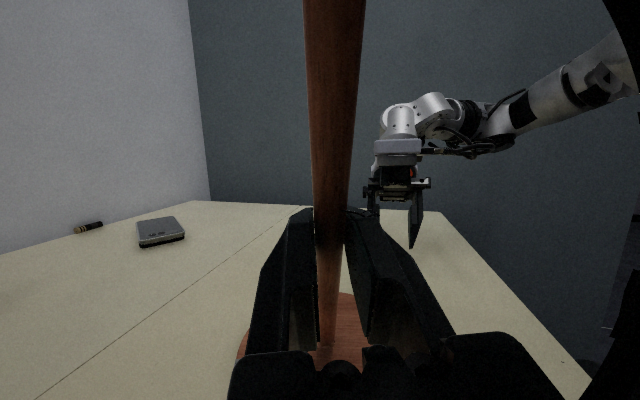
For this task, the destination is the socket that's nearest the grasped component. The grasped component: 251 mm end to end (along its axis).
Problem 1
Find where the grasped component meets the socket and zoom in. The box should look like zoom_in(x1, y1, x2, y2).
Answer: zoom_in(270, 300, 370, 400)
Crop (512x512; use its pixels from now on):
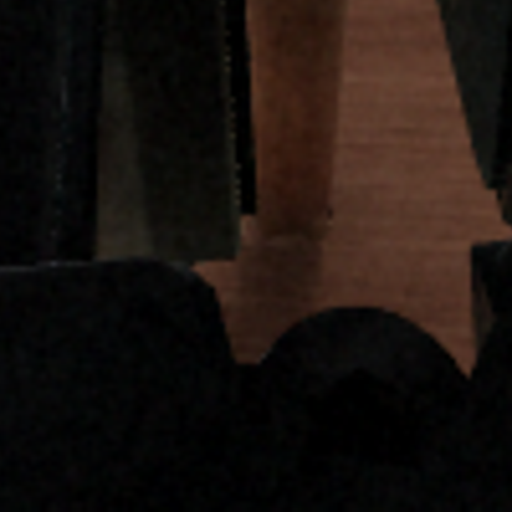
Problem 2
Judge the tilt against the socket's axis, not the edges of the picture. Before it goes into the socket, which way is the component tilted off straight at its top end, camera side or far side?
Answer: Camera side
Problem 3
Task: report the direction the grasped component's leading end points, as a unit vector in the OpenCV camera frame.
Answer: [0.02, 0.70, 0.71]
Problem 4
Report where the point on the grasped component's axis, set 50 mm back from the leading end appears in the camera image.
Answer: [297, 77]
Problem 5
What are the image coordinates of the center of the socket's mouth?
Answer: [291, 214]
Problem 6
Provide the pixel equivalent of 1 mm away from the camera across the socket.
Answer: 4.9
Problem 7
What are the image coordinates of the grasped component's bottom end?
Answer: [295, 186]
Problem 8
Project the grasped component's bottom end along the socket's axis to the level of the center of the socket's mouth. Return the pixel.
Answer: [295, 213]
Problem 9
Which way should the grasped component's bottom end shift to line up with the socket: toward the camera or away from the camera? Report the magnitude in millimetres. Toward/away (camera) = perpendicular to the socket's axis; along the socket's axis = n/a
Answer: toward, 0.2 mm
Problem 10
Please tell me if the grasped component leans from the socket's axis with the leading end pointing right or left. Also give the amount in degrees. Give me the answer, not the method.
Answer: 0 degrees
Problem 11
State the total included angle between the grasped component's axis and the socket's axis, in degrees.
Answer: 33 degrees
